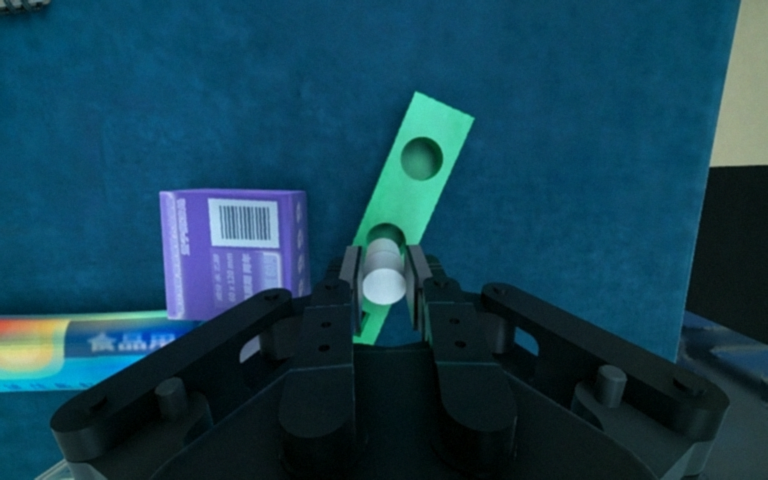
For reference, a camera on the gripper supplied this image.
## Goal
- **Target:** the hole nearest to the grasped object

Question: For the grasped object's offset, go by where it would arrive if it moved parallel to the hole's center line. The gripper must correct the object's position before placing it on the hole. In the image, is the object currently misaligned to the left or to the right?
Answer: To the left
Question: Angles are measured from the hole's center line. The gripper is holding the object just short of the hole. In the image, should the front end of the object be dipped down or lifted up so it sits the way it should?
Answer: down
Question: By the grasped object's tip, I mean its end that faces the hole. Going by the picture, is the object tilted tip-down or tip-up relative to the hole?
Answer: tip-up
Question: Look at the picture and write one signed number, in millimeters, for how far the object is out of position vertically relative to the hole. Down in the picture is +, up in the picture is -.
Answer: +3.5 mm
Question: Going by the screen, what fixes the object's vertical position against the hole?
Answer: Bring it higher
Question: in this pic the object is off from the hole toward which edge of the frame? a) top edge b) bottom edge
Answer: b
